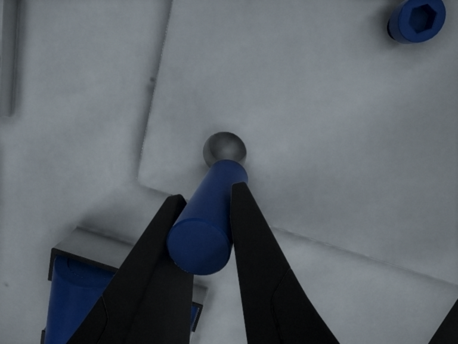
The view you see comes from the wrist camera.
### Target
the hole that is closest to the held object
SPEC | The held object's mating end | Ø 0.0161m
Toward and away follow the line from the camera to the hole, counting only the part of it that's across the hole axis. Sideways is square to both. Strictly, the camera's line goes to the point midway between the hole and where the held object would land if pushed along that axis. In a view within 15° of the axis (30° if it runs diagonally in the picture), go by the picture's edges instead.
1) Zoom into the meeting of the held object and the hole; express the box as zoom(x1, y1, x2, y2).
zoom(140, 80, 330, 270)
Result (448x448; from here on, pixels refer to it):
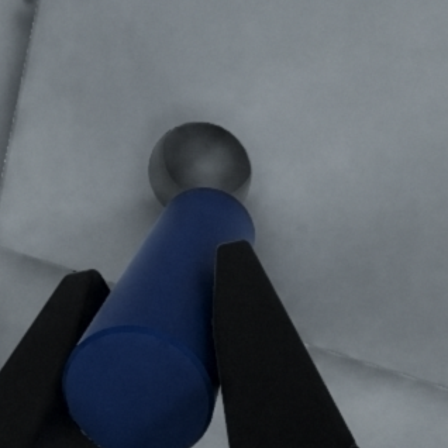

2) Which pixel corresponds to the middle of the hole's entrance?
[199, 173]

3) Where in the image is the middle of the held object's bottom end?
[206, 233]

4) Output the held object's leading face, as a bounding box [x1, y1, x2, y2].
[159, 186, 255, 278]

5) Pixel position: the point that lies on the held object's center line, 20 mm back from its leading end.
[186, 282]

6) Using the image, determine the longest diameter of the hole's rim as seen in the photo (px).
103 px

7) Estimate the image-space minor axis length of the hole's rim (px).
98 px

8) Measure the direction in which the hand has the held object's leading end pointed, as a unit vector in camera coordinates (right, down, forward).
[0.14, -0.32, 0.94]

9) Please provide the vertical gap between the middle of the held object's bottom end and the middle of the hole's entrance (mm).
2.8 mm

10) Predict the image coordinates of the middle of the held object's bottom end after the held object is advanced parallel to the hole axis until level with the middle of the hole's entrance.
[208, 228]

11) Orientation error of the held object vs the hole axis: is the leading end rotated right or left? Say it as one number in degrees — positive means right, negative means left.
1

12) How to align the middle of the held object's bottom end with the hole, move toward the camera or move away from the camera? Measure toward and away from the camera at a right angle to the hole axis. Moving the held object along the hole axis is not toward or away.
Toward

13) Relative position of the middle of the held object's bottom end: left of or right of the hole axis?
Right

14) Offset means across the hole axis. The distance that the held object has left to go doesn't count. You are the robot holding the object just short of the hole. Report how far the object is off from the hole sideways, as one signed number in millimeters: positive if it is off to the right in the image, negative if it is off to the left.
+4.8 mm

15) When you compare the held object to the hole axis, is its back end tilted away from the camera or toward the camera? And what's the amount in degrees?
Away, 1 degree
